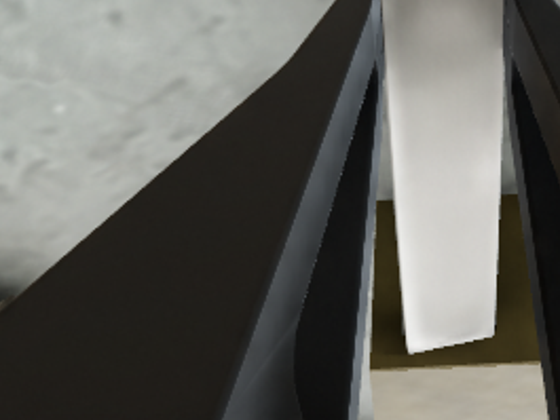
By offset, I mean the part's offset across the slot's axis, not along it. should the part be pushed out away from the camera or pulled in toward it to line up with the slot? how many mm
pushed out away from the camera, 3 mm

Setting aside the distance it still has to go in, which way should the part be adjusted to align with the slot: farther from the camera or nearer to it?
Farther

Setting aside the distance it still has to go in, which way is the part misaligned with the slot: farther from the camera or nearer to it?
Nearer

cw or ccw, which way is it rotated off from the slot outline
ccw

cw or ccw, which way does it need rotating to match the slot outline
cw
